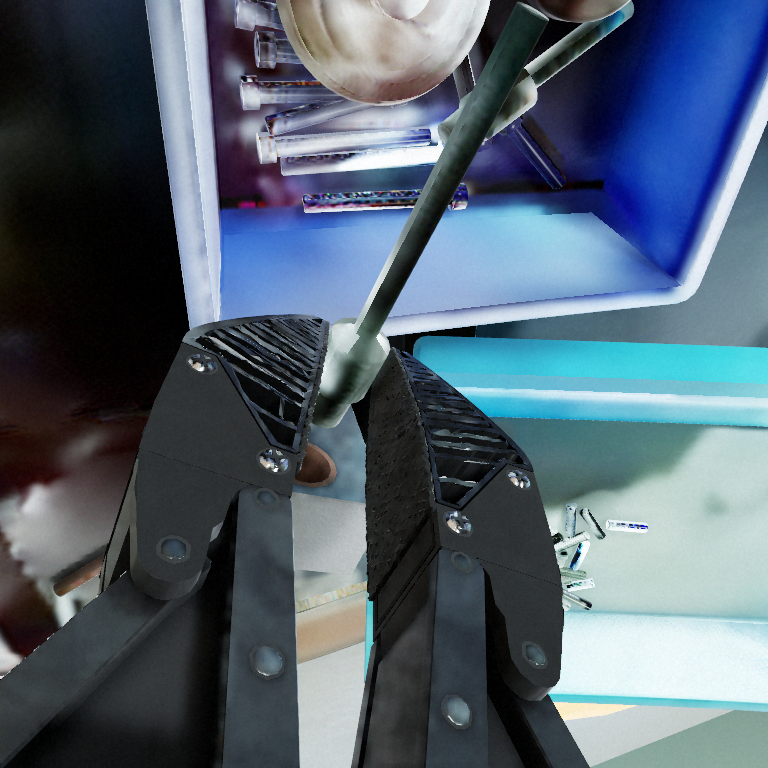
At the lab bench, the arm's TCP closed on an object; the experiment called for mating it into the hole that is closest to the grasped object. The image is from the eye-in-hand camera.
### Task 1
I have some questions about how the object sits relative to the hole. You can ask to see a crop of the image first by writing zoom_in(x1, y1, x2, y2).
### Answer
zoom_in(140, 230, 490, 580)
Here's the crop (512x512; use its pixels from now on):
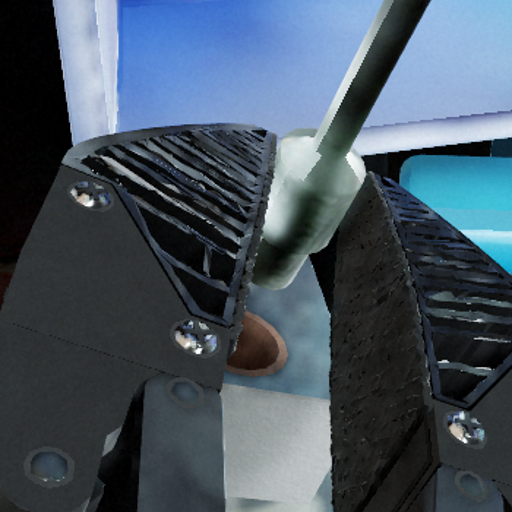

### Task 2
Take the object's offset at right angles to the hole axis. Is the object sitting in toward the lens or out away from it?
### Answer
in

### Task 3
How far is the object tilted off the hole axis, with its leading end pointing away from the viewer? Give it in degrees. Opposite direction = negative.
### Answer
+16

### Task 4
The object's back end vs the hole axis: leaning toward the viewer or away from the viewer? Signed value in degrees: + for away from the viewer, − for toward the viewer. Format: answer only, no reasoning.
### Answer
-16

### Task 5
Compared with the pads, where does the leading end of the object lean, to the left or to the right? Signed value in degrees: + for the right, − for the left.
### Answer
+1

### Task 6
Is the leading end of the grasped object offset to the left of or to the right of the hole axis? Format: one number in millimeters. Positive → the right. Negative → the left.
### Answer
0
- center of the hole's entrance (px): [235, 338]
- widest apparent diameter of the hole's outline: 92 px
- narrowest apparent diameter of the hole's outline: 53 px
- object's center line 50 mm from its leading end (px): [369, 72]
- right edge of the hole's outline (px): [278, 357]
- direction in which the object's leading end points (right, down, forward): [-0.39, 0.65, 0.65]
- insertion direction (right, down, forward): [-0.40, 0.81, 0.42]
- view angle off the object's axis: 44 degrees
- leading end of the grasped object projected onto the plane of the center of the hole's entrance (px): [230, 346]
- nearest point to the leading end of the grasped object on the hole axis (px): [271, 260]
